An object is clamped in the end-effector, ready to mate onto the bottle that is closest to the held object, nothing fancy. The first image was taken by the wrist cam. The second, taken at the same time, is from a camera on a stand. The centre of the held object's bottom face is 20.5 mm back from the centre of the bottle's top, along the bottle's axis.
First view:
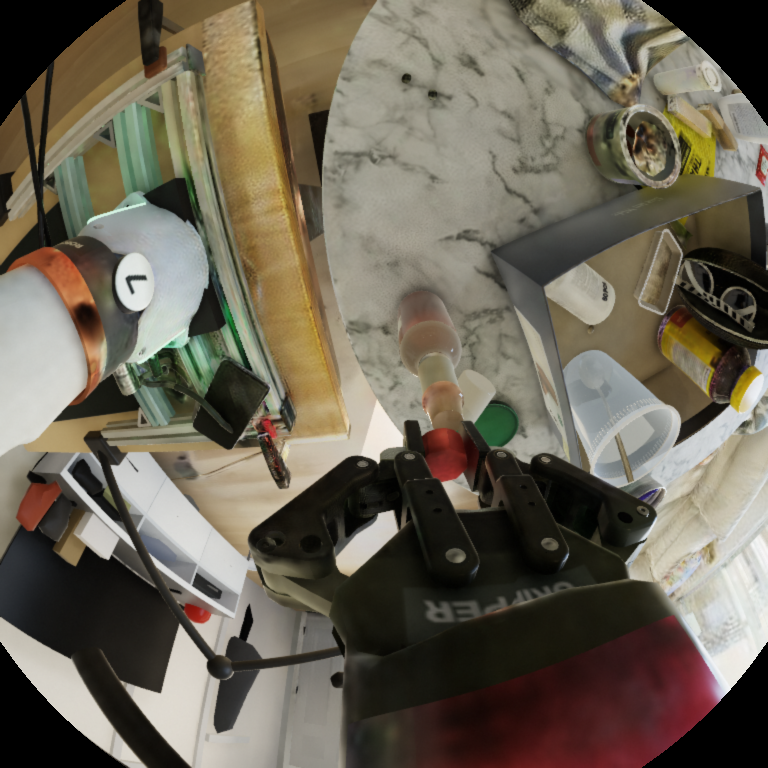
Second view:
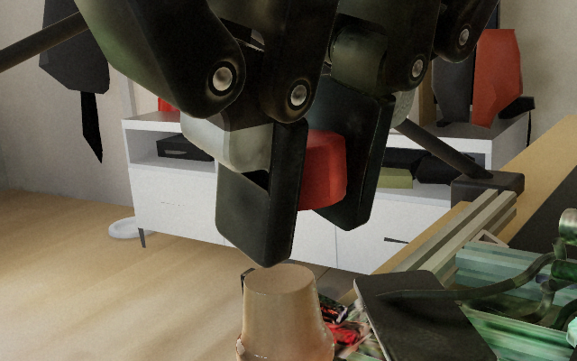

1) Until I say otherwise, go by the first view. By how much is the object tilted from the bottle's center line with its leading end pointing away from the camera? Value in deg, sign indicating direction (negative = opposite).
0
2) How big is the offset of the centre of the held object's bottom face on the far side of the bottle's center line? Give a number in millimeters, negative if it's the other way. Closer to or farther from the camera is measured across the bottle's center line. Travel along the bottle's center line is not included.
-3.4
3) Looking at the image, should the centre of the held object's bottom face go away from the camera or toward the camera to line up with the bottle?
Away
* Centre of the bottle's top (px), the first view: [447, 422]
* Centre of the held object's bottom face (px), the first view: [439, 445]
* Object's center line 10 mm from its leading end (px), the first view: [442, 460]
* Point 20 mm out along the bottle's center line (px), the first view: [453, 447]
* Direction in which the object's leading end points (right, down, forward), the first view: [0.01, -0.55, 0.84]
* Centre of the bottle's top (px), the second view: [278, 277]
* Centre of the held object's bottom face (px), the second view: [297, 195]
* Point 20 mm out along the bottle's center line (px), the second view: [272, 203]
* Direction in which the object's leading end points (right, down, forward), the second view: [0.07, 0.96, 0.28]
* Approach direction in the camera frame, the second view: [0.07, 0.96, 0.27]
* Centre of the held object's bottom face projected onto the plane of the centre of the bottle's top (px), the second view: [302, 269]
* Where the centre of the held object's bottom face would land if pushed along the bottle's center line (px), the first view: [435, 420]
